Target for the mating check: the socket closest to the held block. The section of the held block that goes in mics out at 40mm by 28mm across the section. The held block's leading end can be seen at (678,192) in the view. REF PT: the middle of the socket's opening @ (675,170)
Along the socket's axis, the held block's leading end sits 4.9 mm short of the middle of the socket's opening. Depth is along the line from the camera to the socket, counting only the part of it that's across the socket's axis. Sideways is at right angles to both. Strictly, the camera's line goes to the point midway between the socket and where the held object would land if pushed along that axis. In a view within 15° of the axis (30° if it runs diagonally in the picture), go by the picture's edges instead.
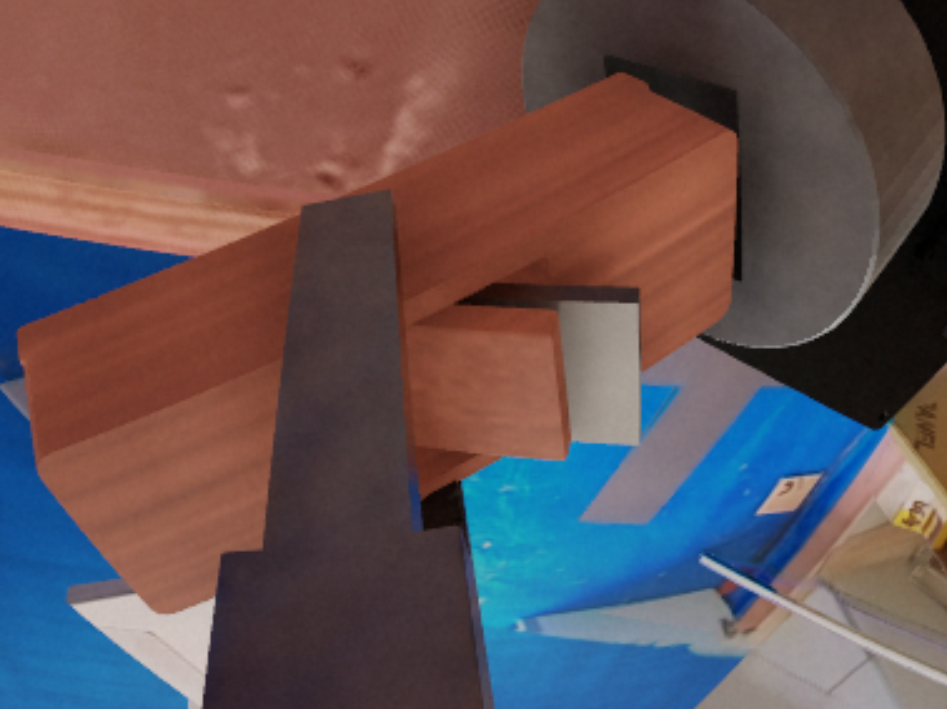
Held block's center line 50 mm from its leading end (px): (434,325)
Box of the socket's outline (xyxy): [602, 53, 742, 282]
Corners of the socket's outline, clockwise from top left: (602,53), (736,90), (742,282), (626,230)
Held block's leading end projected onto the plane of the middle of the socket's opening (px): (694,179)
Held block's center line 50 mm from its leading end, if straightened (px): (465,360)

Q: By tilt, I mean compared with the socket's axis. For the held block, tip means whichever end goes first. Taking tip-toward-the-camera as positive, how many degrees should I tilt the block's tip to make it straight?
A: -4 degrees

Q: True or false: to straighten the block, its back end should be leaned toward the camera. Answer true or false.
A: true

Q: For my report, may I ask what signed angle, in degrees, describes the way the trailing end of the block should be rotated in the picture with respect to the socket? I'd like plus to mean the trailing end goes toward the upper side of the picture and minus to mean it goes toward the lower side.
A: -8°

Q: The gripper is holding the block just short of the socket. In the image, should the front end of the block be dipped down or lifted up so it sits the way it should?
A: up

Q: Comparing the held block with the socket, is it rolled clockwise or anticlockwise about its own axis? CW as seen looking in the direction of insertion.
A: Clockwise

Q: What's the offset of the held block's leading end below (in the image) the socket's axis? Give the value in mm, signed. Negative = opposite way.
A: 3.6

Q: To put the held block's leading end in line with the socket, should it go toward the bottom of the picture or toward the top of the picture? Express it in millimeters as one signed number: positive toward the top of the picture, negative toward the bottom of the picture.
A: 3.6

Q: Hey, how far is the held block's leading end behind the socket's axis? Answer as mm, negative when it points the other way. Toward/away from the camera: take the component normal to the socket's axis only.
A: -2.7
